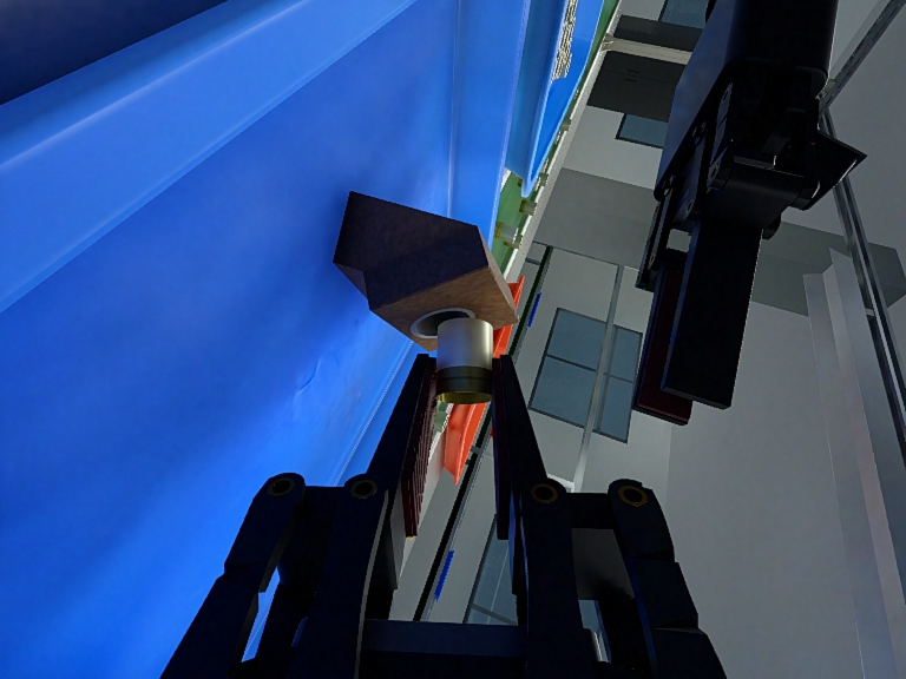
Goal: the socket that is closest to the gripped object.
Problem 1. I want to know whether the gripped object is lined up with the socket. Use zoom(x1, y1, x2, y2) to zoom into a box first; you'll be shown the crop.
zoom(400, 290, 570, 460)
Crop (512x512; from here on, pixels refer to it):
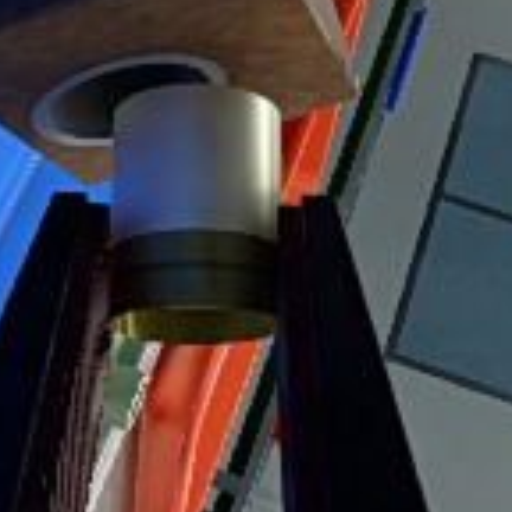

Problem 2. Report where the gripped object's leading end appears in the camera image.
(196, 115)

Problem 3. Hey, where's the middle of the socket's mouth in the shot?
(130, 102)

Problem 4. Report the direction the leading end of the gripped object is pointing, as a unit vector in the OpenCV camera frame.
[0.01, -0.94, 0.35]

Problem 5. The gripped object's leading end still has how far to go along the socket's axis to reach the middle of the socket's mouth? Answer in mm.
7 mm

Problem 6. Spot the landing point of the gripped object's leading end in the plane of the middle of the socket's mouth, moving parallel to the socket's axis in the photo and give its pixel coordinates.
(186, 74)

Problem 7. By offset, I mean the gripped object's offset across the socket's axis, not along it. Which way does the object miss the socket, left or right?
right

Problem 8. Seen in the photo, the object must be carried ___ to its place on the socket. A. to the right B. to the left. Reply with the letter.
B

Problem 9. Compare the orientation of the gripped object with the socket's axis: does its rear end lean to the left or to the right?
Left

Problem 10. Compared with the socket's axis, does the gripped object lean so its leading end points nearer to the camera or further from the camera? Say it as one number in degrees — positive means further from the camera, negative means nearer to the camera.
-0.2

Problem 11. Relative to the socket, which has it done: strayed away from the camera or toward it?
toward

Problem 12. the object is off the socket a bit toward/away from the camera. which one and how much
toward, 5 mm
